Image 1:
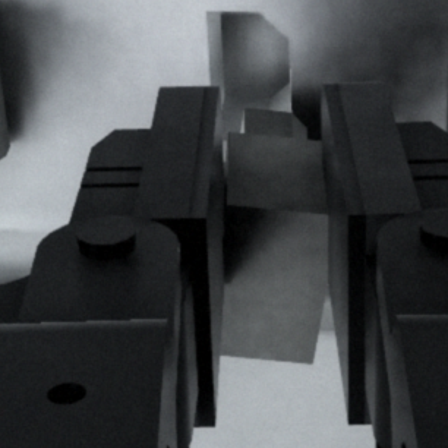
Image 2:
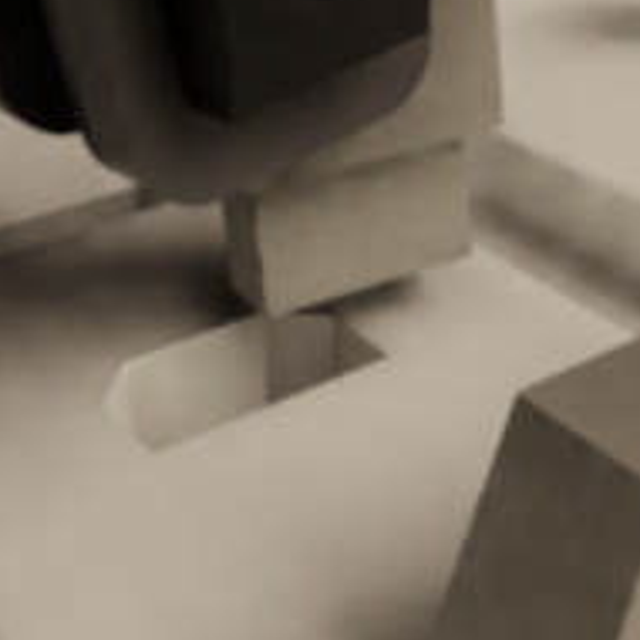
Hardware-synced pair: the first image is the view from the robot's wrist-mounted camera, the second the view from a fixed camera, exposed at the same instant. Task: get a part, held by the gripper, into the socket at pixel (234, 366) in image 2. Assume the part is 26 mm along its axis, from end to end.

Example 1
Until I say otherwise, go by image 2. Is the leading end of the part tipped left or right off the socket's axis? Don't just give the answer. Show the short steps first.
Leading end at [346, 266]
10 mm back along its center line: [333, 137]
If it were straight, that would be at [345, 140]
The difference has a component of 11.6 px left
At about 14.09 px/mm, that's 11.6 / 14.09 = 0.8 mm
Its tail end leans asin(0.8 / 10) = 5° that way, so its leading end points right
So: Right
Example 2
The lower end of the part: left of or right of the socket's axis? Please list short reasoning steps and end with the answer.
Leading end at [346, 266], socket at [234, 366]
Gap along the axis ≈ 3.1 mm
Pushed straight in, it lands at [346, 303]
Its miss has a component of 113.4 px right
Scale that way ≈ 14.08 px/mm
Offset = 113.4 / 14.08 = 8.1 mm
So: Right
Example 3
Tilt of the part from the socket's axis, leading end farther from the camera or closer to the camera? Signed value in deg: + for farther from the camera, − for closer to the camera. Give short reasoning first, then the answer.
If it were straight, the part would be seen about 61° from end-on
It's seen about 66° from end-on
Its tail end leans 66 - 61 = 5° farther from the camera, so its leading end points closer to the camera
So: -5
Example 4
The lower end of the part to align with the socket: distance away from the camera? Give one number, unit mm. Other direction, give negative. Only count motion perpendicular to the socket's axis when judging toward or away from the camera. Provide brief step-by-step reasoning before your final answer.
Image 2: leading end at [346, 266], socket at [234, 366]
Image 1: leading end at [268, 166], socket at [250, 78]
Let g be the gap along the axis, d the offset away from image 2's camera, and s the offset to the right in image 2
s ≈ 8.0 mm
In image 2 it looks 6.7 mm out along the axis: 0.84 g + 0.54 d - 0.02 s = 6.7
In image 1 it looks 4.6 mm across the axis (right is positive): 0.93 d - 0.36 s = 4.6
Solving: g = 3.0 mm, d = 8.0 mm
So: -8.0
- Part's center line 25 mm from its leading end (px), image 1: [271, 283]
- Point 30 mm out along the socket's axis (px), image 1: [220, 216]
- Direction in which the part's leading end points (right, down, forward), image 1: [0.02, -0.51, 0.86]
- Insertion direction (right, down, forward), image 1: [0.13, -0.53, 0.84]
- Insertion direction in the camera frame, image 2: [0.02, 0.94, 0.34]
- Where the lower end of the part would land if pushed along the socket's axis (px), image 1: [270, 153]
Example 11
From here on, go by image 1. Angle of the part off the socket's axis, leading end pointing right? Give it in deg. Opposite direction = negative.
-6
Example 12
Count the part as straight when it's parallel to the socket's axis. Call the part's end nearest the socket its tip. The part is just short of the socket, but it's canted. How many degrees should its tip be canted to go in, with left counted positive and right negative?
-6°
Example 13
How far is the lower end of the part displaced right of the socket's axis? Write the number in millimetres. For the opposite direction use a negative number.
4.4
